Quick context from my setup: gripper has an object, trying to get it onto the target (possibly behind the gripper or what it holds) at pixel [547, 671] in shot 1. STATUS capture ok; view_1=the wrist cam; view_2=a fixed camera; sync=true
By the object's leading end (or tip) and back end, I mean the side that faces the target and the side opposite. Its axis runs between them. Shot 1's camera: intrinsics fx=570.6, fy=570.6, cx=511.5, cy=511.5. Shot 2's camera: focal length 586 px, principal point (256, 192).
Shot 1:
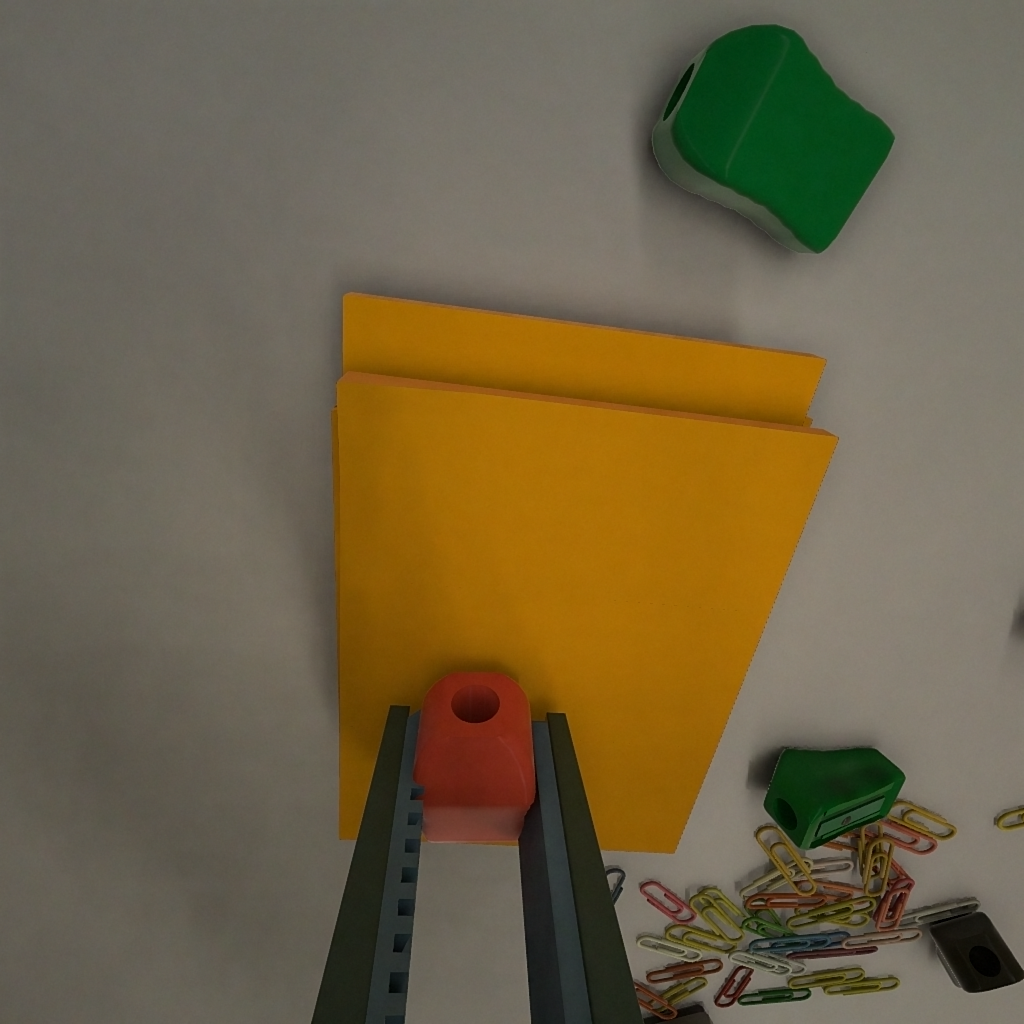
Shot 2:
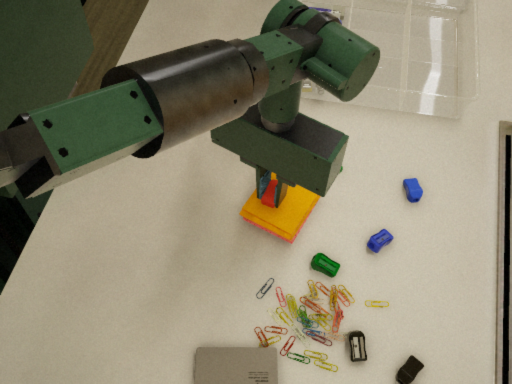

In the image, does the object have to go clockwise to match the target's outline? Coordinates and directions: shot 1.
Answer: Yes.

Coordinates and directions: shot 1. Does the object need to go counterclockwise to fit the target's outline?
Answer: No

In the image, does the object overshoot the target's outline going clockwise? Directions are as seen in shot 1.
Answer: No.

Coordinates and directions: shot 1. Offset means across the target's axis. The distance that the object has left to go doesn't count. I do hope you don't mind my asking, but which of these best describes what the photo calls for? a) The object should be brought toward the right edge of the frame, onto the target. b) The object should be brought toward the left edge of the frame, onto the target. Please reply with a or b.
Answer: a

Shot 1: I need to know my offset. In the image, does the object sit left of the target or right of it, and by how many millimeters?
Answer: Left of it, 14.0 mm

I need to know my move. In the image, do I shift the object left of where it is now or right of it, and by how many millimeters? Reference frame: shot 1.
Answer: Right of it, 14.0 mm

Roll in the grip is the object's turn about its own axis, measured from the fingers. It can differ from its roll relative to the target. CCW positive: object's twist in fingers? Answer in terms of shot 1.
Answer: +5°

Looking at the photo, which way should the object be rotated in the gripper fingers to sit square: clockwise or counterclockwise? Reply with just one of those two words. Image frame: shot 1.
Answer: clockwise

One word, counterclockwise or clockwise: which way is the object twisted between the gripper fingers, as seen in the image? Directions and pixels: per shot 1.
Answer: counterclockwise

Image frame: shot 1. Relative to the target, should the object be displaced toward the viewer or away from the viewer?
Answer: Toward the viewer

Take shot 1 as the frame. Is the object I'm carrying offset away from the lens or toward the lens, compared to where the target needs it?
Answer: It's offset away from the lens.

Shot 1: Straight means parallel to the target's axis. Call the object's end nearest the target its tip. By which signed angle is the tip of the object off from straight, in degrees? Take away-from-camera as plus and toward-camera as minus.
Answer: -4°
